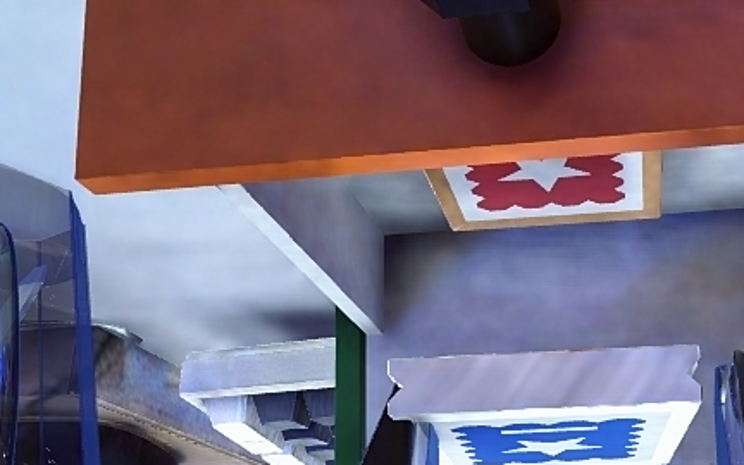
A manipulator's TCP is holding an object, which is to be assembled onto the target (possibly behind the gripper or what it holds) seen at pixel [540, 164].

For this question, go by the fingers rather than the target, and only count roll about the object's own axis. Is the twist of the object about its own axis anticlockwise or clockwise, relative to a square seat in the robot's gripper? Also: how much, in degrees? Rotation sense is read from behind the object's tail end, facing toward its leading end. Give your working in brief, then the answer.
Across its leading end, its midline runs from (417, 401) to (680, 388)
Square in the fingers, that would run from (418, 401) to (680, 387)
So it's rolled about 1° clockwise
So: clockwise, 1°
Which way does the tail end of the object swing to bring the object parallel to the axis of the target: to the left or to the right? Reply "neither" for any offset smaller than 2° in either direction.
neither
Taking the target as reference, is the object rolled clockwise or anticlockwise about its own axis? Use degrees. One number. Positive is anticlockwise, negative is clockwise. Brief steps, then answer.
Across its leading end, its midline runs from (417, 401) to (680, 388)
Matched to the target, that would run from (419, 402) to (680, 386)
So it's rolled about 3° clockwise
So: -3
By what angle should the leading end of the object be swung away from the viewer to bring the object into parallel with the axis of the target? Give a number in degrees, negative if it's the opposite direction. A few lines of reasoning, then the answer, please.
If it were straight, the object would be seen about 76° from end-on
It's seen about 78° from end-on
Its tail end leans 78 - 76 = 2° away from the viewer, so its leading end points toward the viewer
So: 2
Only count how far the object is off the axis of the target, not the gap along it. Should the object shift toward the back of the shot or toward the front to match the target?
Toward the back
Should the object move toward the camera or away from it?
away
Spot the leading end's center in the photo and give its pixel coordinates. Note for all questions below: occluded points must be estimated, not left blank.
(549, 394)
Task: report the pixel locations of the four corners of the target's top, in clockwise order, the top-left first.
(382, 90), (664, 72), (658, 219), (448, 232)
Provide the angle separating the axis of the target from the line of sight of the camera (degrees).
64°
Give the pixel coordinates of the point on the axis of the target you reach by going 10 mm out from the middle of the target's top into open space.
(542, 236)
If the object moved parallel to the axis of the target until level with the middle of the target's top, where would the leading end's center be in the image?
(539, 147)
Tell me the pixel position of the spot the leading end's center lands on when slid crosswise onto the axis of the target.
(549, 403)
